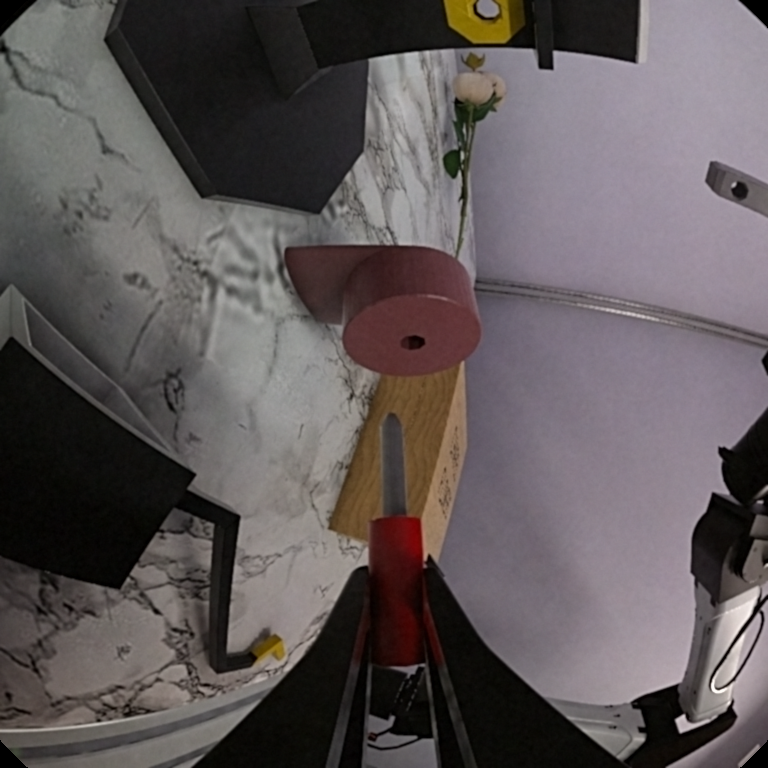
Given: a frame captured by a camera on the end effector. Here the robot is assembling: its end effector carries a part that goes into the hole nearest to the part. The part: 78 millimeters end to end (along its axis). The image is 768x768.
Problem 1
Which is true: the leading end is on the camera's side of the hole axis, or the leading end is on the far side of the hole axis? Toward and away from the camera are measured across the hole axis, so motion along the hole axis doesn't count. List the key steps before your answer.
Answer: Leading end at [391, 414], hole at [412, 342]
Gap along the axis ≈ 30.1 mm
Pushed straight in, it lands at [388, 340]
Its miss has a component of 4.1 px towards the camera
Scale that way ≈ 1.5 px/mm
Offset = 4.1 / 1.5 = 2.7 mm
So: camera's side

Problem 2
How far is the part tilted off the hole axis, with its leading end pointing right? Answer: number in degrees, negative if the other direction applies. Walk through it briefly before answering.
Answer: Leading end at [391, 414]
50 mm back along its center line: [396, 567]
If it were straight, that would be at [396, 568]
The difference has a component of 1.6 px right
At about 3.47 px/mm, that's 1.6 / 3.47 = 0.5 mm
Its rear end leans asin(0.5 / 50) = 1° that way, so its leading end points left
So: -1

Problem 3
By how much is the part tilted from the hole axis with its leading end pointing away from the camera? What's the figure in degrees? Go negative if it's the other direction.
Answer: 6
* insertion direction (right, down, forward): [-0.02, -0.88, 0.47]
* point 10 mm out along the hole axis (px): [414, 365]
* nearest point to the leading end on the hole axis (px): [417, 415]
